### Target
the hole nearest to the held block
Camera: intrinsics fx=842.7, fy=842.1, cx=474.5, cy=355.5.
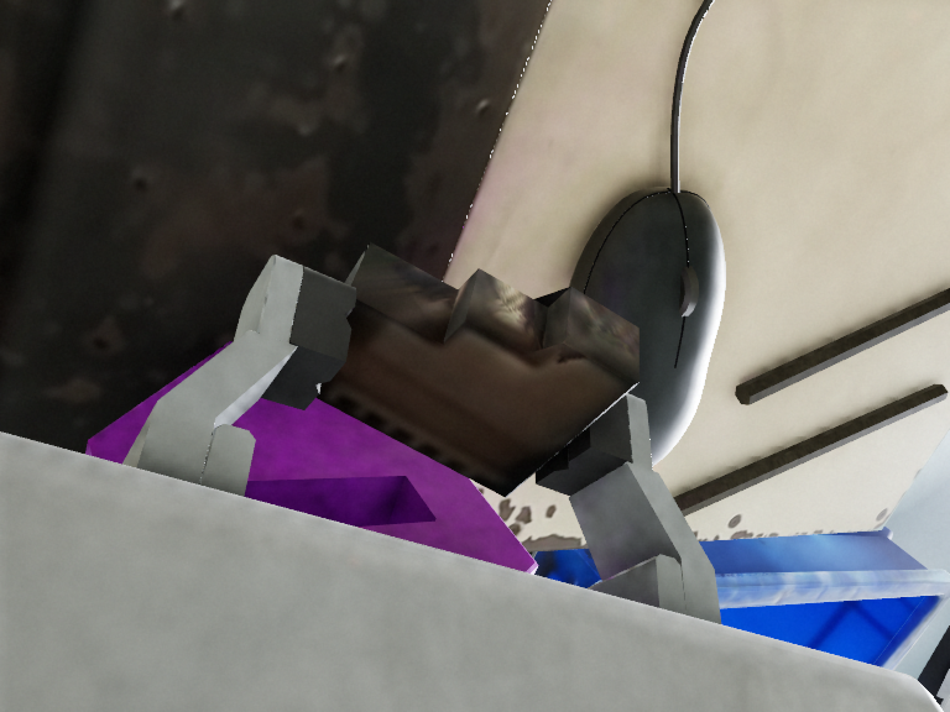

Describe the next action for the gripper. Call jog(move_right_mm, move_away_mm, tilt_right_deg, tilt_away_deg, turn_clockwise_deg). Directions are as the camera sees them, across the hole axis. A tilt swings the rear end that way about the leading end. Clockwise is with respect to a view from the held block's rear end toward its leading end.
jog(-11.1, 5.0, -14, 18, -31)
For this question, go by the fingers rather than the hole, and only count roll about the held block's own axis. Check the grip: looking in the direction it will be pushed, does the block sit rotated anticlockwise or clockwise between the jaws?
It sits rotated clockwise between the jaws.
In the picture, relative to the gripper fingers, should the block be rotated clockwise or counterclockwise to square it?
It should be rotated counterclockwise.
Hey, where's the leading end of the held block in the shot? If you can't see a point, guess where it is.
(409, 416)
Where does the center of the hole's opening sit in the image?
(322, 502)
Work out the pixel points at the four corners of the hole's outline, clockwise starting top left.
(196, 482), (405, 475), (438, 521), (218, 536)
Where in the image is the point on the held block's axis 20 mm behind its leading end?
(460, 356)
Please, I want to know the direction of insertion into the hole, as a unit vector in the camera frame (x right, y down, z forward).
[-0.33, 0.87, 0.38]
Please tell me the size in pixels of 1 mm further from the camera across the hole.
2.7
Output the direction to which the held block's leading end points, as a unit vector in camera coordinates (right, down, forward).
[-0.52, 0.60, 0.61]
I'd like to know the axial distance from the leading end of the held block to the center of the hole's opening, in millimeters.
29.1
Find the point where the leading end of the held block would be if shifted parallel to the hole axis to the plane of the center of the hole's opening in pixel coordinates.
(368, 531)
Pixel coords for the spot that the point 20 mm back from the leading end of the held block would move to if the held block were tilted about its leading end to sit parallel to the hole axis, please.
(440, 328)
